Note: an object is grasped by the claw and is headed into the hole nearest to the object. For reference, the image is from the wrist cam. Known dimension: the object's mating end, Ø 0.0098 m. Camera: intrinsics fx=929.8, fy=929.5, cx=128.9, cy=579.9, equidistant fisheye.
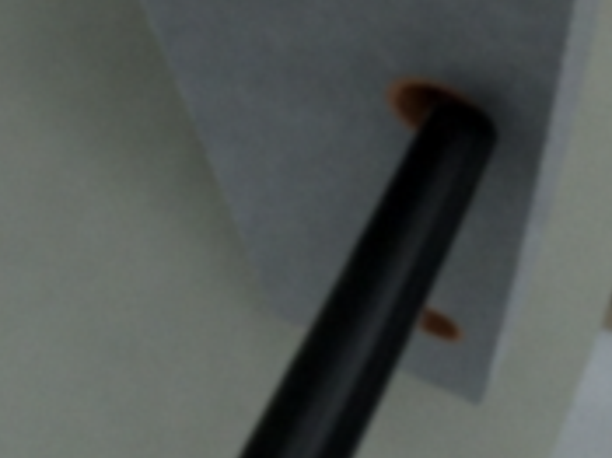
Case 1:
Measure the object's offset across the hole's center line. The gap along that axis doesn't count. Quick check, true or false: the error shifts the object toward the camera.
True
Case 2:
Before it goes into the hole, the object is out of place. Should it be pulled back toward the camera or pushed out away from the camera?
Pushed out
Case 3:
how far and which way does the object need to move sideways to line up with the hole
3 mm left
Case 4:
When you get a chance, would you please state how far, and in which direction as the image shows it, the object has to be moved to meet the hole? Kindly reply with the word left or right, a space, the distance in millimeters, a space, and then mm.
left 3 mm
